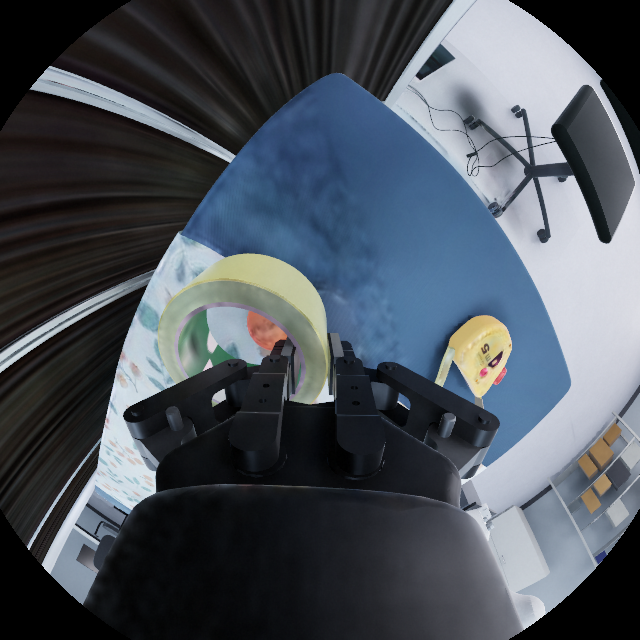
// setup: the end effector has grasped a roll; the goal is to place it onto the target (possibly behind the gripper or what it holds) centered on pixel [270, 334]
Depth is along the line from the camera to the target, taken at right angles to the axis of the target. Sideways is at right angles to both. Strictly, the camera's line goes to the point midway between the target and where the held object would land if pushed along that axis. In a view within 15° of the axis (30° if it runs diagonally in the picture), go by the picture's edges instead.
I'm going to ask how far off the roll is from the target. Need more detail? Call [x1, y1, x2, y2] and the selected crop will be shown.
[160, 250, 380, 470]
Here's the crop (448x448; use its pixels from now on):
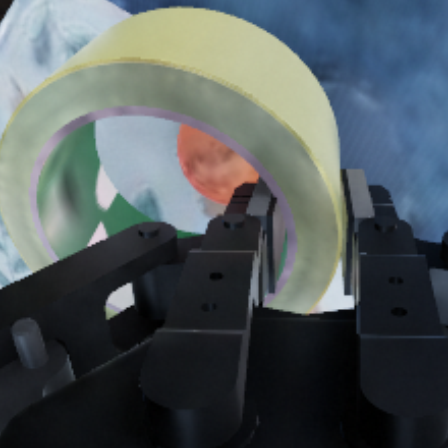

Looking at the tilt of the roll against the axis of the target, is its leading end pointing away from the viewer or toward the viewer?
Toward

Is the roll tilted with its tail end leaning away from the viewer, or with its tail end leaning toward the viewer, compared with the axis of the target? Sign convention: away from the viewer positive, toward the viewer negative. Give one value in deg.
6

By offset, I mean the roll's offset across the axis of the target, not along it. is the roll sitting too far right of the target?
no

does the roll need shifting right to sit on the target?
yes

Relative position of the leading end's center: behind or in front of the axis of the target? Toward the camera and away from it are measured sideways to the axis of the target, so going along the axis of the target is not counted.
In front
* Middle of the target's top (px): (224, 171)
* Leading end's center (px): (191, 151)
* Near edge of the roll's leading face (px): (255, 24)
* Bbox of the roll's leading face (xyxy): [59, 6, 339, 261]
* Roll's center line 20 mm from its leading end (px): (178, 182)
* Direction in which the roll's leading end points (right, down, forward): [0.00, -0.48, 0.88]
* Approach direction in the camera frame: [0.01, -0.38, 0.92]
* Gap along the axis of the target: 8 mm
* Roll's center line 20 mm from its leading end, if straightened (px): (177, 175)
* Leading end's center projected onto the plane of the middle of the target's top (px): (197, 142)
